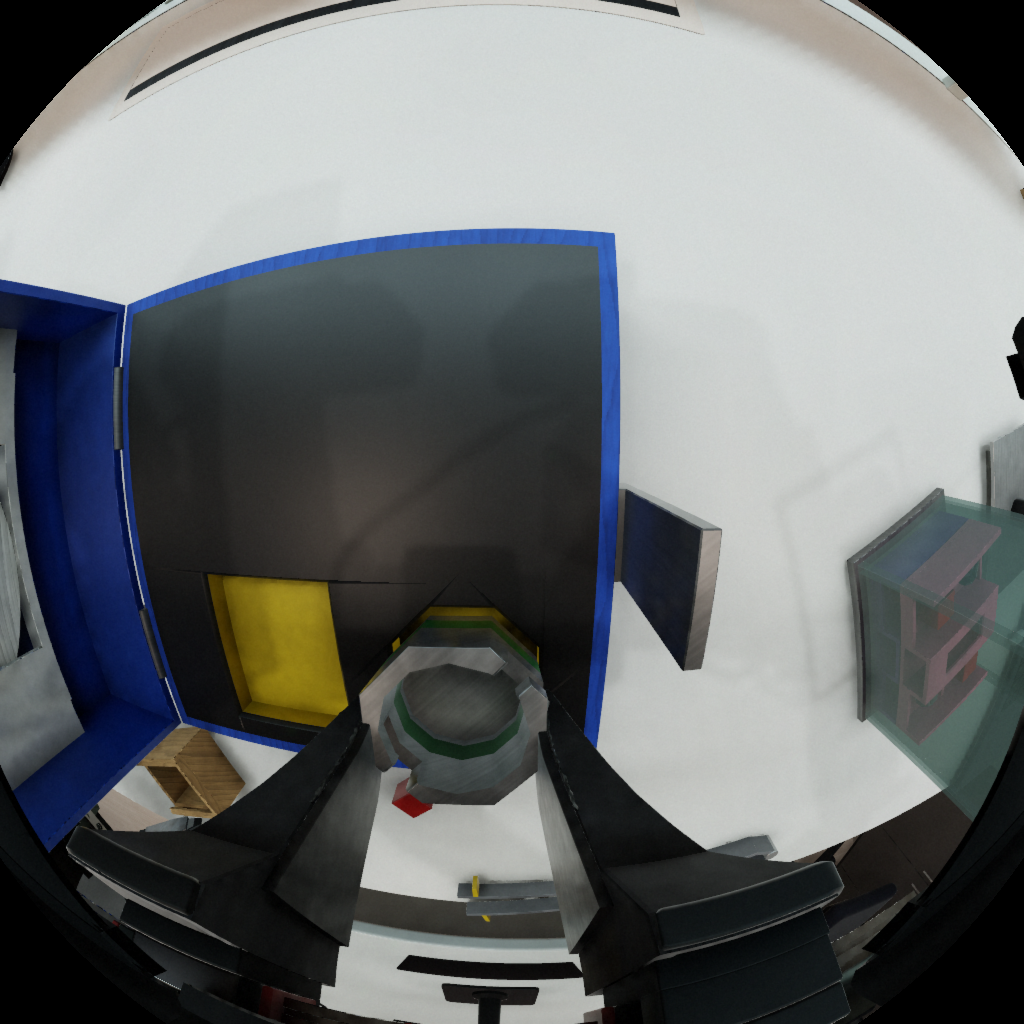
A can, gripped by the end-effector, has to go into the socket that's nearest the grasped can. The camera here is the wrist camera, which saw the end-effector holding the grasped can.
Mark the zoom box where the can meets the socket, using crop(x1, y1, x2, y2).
crop(330, 570, 580, 820)
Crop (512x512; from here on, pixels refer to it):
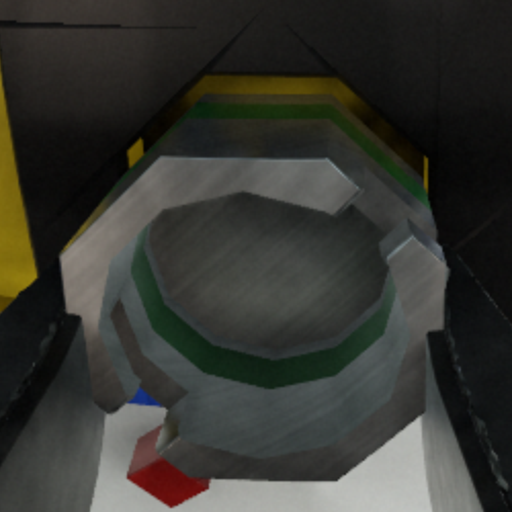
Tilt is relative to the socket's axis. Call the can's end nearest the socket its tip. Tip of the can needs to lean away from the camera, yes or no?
No
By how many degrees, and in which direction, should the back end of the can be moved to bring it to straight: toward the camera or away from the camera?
12°, away from the camera
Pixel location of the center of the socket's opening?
[274, 215]
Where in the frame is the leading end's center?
[272, 235]
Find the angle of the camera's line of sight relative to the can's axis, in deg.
23
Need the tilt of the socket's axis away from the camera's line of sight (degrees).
33
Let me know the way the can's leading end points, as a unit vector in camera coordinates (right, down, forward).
[-0.03, 0.02, 1.00]
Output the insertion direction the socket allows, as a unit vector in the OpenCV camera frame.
[0.00, -0.18, 0.98]
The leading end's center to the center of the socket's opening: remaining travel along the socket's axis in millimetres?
5 mm
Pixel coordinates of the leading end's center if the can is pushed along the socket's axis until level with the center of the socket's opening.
[276, 216]
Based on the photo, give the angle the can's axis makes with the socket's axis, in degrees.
12
